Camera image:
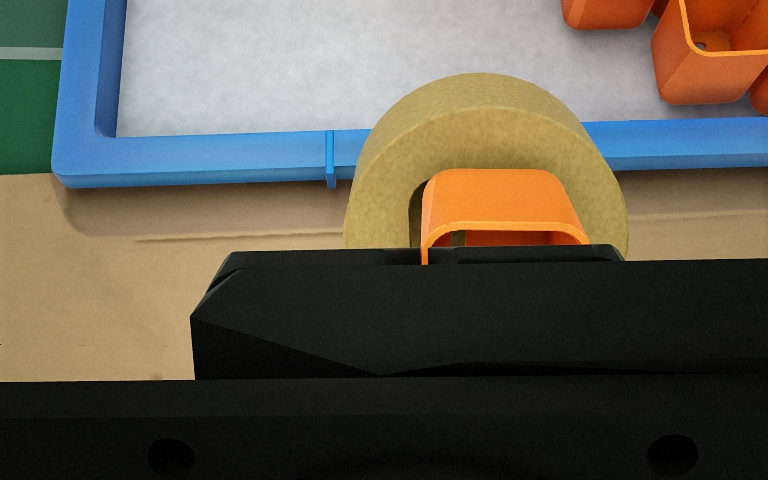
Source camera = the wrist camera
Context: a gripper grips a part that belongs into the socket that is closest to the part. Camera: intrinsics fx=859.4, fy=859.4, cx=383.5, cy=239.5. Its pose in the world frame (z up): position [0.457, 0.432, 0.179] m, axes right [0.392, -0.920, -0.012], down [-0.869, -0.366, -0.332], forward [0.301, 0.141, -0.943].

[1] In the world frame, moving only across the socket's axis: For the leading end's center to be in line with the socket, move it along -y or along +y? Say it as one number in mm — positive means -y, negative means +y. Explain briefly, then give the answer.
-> Move right ≈ -2.1 mm, along [0.50, -0.85, 0.16]
Move farther from the camera ≈ 4.8 mm, along [-0.59, -0.47, -0.66]
y: -2.1 × -0.85 + 4.8 × -0.47 = -0.5 mm
So: +0.5
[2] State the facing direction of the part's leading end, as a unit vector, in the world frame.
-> [0.62, 0.23, -0.75]
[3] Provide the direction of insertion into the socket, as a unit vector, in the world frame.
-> [0.63, 0.24, -0.74]
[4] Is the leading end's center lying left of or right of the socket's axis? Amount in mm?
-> 2.1 mm right
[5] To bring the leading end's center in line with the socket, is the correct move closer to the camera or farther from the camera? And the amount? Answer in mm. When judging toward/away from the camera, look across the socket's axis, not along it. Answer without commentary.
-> 4.8 mm farther
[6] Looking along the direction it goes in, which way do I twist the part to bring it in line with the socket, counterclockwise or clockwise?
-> Twist it 2° counterclockwise.
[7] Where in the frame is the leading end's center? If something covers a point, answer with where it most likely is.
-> (491, 232)
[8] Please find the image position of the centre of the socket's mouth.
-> (484, 246)
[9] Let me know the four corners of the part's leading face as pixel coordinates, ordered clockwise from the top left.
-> (423, 166), (565, 167), (556, 295), (422, 293)
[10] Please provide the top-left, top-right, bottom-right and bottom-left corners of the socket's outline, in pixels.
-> (406, 177), (562, 172), (558, 310), (412, 314)
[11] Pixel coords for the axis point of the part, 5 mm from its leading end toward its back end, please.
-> (493, 241)
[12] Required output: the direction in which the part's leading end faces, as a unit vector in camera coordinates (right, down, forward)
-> [0.05, -0.38, 0.93]
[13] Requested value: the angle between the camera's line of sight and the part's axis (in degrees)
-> 22
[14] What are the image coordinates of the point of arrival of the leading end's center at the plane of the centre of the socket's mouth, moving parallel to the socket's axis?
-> (490, 225)
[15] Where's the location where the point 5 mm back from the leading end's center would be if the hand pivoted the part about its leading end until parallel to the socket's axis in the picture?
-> (493, 241)
